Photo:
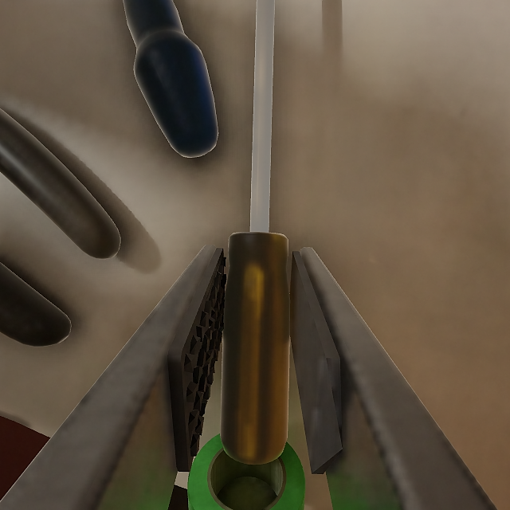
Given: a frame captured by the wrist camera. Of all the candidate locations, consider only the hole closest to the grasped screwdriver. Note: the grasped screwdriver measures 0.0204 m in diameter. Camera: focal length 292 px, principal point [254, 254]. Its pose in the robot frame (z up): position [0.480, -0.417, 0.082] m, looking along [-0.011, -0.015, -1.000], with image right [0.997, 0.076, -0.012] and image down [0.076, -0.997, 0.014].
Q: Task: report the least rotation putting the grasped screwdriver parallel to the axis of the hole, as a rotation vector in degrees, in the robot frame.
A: [16, 1, 0]

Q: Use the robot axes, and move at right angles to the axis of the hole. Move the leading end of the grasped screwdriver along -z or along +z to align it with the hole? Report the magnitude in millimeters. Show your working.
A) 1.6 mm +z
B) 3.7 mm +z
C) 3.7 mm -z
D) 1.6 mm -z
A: Move right ≈ -1.9 mm, along [1.00, 0.07, -0.02]
Move to the far side ≈ -3.8 mm, along [-0.04, 0.23, -0.97]
z: -1.9 × -0.02 + -3.8 × -0.97 = 3.7 mm
Final answer: B

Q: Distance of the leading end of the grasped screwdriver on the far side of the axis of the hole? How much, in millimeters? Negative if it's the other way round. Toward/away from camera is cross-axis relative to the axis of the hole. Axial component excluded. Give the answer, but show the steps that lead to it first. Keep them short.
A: Leading end at [253, 449], hole at [246, 472]
Gap along the axis ≈ 4.1 mm
Pushed straight in, it lands at [253, 460]
Its miss has a component of 12.2 px to the far side
Scale that way ≈ 3.19 px/mm
Offset = 12.2 / 3.19 = 3.8 mm
Final answer: 3.8

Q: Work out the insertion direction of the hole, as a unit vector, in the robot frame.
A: [0.06, -0.97, -0.24]

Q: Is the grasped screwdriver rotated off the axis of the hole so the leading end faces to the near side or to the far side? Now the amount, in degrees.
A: near side, 16 deg

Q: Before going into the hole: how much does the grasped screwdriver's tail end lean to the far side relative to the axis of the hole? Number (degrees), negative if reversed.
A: 16
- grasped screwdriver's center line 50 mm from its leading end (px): [257, 283]
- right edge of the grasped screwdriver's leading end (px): [282, 450]
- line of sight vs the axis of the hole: 39 deg
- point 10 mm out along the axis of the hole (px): [246, 445]
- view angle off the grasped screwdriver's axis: 58 deg
